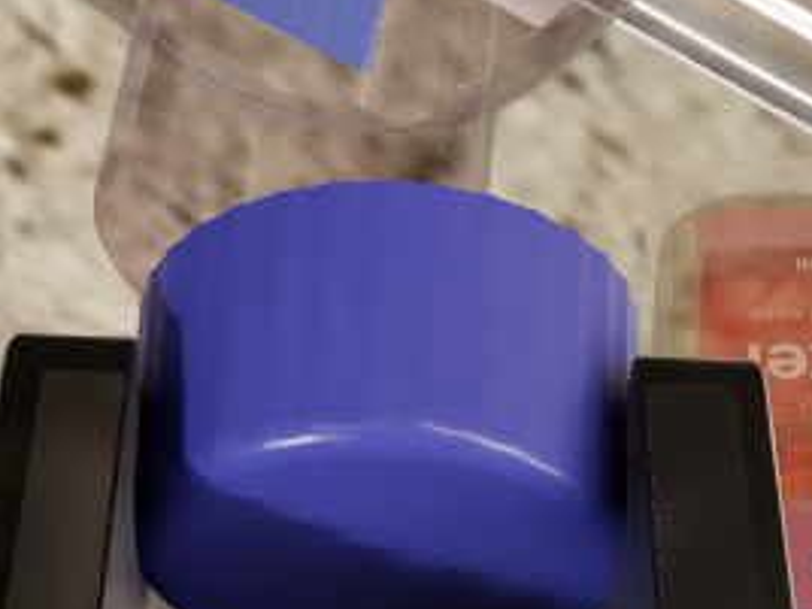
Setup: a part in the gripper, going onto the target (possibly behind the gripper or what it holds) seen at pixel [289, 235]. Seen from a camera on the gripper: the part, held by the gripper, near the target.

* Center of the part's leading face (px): [388, 332]
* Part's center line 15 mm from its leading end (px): [380, 545]
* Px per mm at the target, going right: 15.3
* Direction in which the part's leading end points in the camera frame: [0.04, -0.87, 0.49]
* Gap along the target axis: 8.9 mm
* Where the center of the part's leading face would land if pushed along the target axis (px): [401, 226]
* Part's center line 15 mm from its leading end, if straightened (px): [363, 529]
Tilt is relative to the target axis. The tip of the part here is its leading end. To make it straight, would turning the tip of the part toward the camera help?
No
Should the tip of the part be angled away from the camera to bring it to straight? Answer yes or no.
yes
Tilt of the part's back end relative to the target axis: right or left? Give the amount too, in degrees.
Right, 4.4°
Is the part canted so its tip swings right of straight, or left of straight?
Left
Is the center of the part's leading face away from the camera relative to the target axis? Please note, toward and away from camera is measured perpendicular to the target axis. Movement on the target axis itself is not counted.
No
